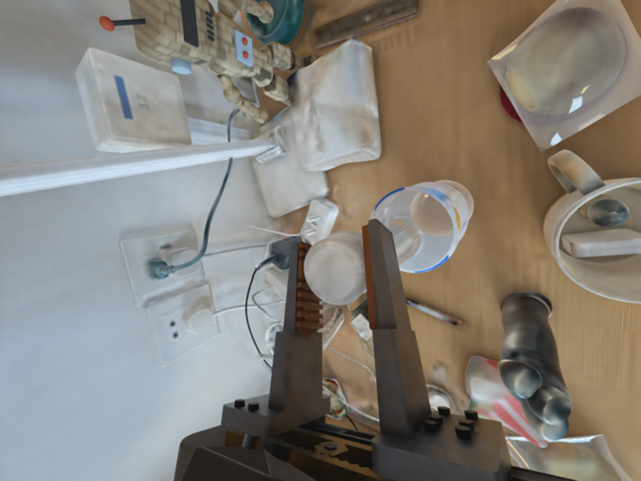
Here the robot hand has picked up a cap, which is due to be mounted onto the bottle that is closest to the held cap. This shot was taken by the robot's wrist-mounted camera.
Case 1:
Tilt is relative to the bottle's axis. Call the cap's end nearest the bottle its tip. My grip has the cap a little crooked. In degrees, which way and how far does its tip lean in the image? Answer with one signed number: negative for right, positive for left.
4°
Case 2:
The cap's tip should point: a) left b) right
b
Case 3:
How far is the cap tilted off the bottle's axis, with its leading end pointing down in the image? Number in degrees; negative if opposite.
3
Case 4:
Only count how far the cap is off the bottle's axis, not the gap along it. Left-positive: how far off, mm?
9 mm
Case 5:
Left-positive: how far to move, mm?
-9 mm
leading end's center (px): (347, 262)
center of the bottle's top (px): (392, 244)
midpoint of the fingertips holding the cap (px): (339, 239)
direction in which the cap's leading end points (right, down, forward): [0.49, -0.18, 0.85]
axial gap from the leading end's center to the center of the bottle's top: 37 mm
